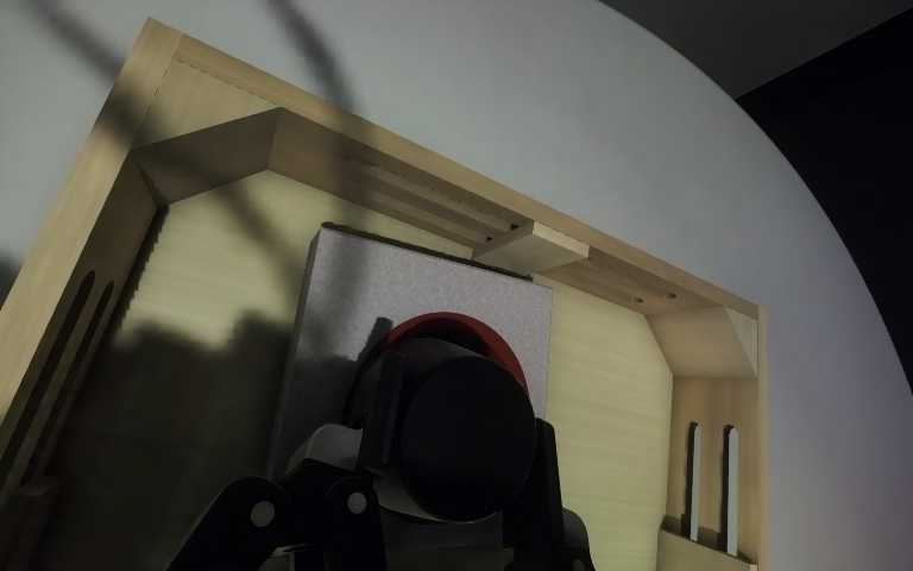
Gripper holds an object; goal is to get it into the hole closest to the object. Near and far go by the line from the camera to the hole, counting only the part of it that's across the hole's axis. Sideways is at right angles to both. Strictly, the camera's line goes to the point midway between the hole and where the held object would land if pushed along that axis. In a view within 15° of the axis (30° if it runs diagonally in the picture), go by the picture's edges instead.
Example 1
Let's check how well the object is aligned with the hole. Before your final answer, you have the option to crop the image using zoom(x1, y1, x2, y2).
zoom(190, 141, 620, 571)
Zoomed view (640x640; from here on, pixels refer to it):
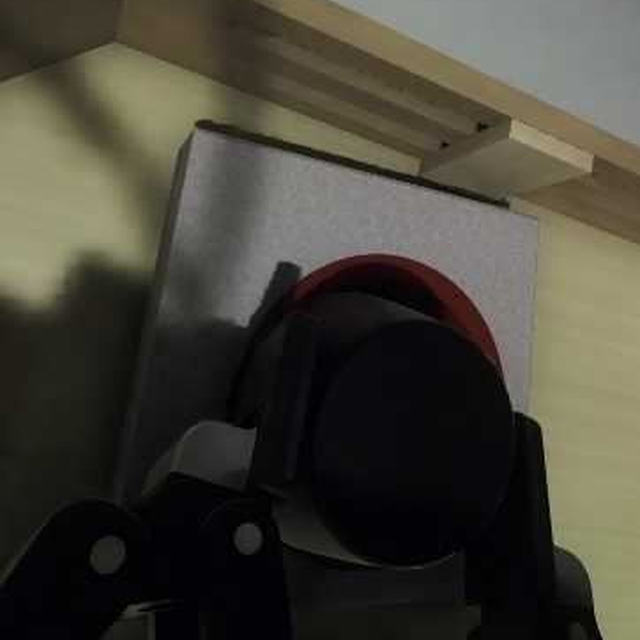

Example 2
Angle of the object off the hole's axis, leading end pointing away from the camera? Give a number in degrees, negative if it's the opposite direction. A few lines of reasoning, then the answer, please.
Leading end at (347, 417)
30 mm back along its center line: (403, 435)
If it were straight, that would be at (405, 434)
The difference has a component of 1.7 px nearer to the camera
At about 4.17 px/mm, that's 1.7 / 4.17 = 0.4 mm
Its tail end leans asin(0.4 / 30) = 1° that way, so its leading end points further from the camera
Final answer: 1

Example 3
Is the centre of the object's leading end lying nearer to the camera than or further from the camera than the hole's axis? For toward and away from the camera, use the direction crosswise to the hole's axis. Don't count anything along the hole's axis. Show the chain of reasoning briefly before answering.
Leading end at (347, 417), hole at (383, 405)
Gap along the axis ≈ 1.8 mm
Pushed straight in, it lands at (345, 416)
Its miss has a component of 34.4 px nearer to the camera
Scale that way ≈ 3.5 px/mm
Offset = 34.4 / 3.5 = 9.8 mm
Final answer: nearer

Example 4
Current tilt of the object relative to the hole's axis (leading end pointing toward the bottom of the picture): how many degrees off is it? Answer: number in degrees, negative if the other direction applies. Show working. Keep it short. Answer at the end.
Leading end at (347, 417)
30 mm back along its center line: (403, 435)
If it were straight, that would be at (405, 434)
The difference has a component of 0.9 px toward the bottom of the picture
At about 5.05 px/mm, that's 0.9 / 5.05 = 0.2 mm
Its tail end leans asin(0.2 / 30) = 0° that way
Final answer: 0

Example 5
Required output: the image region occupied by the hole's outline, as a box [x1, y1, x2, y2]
[258, 278, 486, 542]

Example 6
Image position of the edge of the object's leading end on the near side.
(229, 386)

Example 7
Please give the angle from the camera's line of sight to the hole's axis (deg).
27 deg

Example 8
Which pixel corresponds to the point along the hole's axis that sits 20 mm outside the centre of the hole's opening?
(421, 414)

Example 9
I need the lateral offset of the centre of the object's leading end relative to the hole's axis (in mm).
11.0 mm
